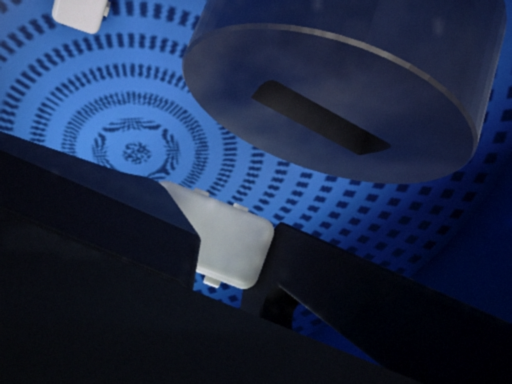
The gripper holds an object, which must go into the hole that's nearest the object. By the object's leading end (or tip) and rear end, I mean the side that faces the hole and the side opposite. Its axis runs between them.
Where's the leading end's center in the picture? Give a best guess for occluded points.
(219, 197)

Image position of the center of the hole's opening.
(320, 121)

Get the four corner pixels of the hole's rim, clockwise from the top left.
(246, 95), (270, 78), (395, 146), (362, 157)

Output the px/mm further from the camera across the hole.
2.2

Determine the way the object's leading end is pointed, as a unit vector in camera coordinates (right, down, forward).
[0.34, -0.90, 0.27]

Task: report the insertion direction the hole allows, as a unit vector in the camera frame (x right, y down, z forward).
[0.32, -0.91, 0.27]

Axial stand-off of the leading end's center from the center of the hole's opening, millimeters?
20 mm

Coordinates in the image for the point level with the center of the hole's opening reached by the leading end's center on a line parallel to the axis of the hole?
(253, 107)

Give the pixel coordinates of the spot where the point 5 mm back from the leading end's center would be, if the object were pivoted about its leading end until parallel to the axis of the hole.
(210, 221)

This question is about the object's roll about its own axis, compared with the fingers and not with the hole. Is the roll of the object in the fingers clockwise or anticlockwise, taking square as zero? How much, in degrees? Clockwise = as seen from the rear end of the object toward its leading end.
12° anticlockwise

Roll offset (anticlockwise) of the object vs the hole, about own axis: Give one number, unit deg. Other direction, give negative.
17

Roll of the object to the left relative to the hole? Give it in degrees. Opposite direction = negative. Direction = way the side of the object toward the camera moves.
17

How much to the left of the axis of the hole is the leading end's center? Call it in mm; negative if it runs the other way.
13

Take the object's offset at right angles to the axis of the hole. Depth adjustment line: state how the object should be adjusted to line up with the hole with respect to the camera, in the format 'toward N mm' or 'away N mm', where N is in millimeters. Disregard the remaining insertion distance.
toward 5 mm

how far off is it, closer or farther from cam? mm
farther, 5 mm
